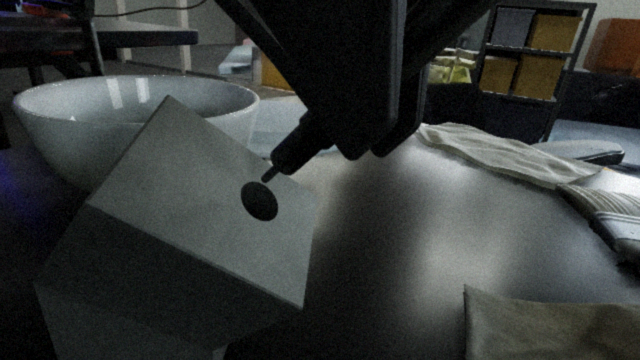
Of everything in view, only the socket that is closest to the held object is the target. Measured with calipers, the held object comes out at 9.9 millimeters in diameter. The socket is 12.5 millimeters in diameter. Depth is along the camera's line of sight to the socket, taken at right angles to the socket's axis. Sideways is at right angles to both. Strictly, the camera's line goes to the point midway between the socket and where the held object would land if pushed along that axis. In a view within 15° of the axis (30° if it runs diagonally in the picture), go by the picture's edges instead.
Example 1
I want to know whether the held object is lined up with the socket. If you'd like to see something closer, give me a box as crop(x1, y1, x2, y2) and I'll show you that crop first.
crop(190, 110, 360, 280)
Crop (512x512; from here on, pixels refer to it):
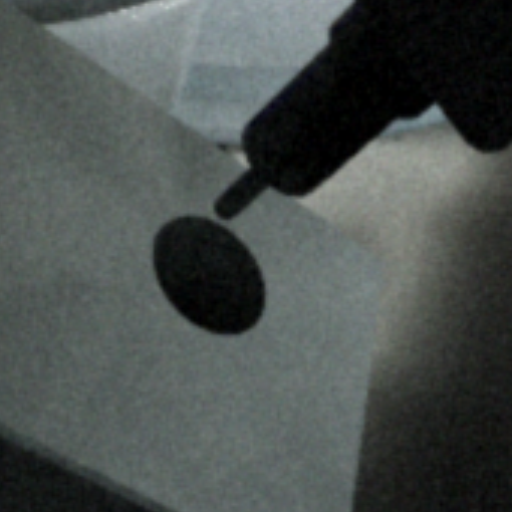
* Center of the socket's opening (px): (211, 274)
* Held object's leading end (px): (219, 213)
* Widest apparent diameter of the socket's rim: 135 px
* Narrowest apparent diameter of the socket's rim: 94 px
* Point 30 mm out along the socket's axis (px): (434, 93)
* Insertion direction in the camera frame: [-0.66, 0.49, 0.56]
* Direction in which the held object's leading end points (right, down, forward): [-0.64, 0.52, 0.57]
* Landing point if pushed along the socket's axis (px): (183, 245)
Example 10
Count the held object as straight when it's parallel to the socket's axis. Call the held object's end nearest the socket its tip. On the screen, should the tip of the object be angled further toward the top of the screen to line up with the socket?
Yes
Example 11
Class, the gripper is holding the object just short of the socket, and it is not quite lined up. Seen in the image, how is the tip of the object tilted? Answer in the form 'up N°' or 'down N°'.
down 2°
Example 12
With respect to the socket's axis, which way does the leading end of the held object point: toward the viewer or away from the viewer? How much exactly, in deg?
0 degrees
